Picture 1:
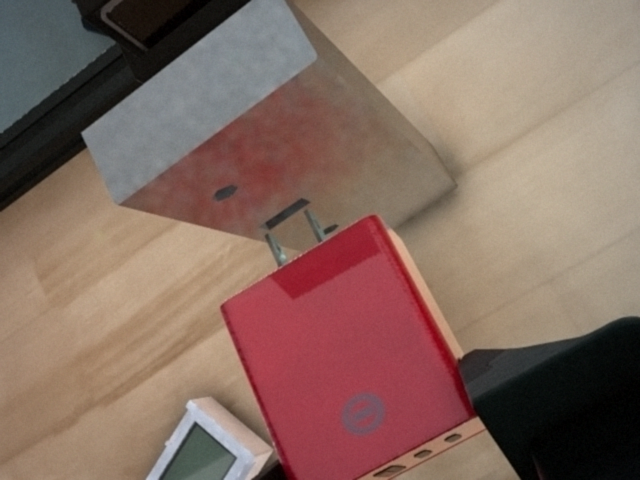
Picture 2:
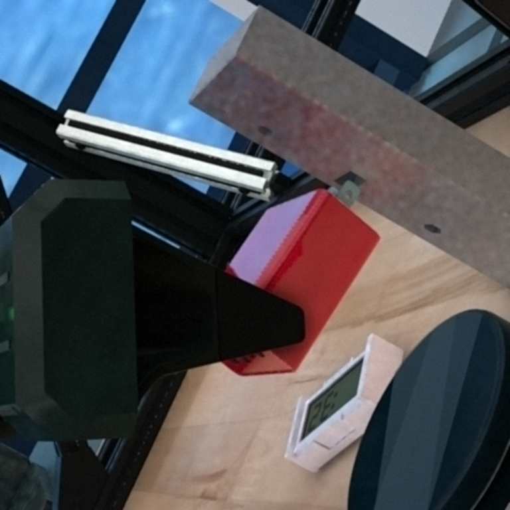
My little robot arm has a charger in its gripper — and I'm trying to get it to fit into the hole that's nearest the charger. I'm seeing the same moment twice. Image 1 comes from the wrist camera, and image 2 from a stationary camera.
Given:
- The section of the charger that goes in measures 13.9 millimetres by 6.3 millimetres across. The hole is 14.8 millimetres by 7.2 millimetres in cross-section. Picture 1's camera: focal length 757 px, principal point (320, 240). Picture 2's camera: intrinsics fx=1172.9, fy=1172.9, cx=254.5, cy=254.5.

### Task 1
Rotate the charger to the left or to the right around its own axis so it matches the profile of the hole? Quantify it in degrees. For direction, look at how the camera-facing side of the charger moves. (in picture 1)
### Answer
4° left

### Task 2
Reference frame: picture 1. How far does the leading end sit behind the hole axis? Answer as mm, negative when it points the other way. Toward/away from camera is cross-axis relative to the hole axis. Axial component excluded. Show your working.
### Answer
Picture 1: leading end at (289, 224), hole at (285, 214)
Picture 2: leading end at (345, 188), hole at (350, 180)
Let g be the gap along the axis, d the offset away from picture 1's camera, and s the offset to the right in picture 1
s ≈ -0.2 mm
In picture 1 it looks 2.9 mm out along the axis: 0.94 g + 0.33 d = 2.9
In picture 2 it looks -0.5 mm across the axis (right is positive): 0.84 d + 0.55 s = -0.5
Solving: g = 3.2 mm, d = -0.5 mm
Answer: -0.5

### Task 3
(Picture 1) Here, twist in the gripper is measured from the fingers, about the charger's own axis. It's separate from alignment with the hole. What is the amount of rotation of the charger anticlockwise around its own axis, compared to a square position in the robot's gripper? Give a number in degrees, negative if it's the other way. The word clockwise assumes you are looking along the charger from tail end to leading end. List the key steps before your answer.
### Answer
Across its leading end, its midline runs from (268, 236) to (310, 211)
Square in the fingers, that would run from (268, 237) to (310, 210)
So it's rolled about 2° clockwise
Answer: -2

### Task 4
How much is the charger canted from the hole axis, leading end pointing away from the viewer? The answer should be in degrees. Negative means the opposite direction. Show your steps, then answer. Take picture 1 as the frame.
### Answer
If it were straight, the charger would be seen about 72° from end-on
It's seen about 63° from end-on
Its tail end leans 72 - 63 = 9° toward the viewer, so its leading end points away from the viewer
Answer: +9

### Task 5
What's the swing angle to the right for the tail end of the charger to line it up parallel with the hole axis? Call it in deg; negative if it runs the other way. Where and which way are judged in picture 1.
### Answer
+3

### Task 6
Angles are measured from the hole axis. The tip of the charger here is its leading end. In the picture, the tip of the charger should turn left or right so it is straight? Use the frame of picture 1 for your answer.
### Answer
left
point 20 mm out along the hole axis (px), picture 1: (318, 276)
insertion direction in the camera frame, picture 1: [-0.46, -0.84, 0.28]
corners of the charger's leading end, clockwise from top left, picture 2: (329, 185), (348, 178), (361, 190), (343, 197)
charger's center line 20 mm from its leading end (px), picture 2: (316, 232)
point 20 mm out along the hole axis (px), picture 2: (328, 230)
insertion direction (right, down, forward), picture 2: [0.40, -0.86, 0.31]
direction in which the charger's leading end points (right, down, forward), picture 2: [0.53, -0.78, 0.34]
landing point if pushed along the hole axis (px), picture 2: (349, 180)
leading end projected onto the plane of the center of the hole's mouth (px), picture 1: (284, 214)
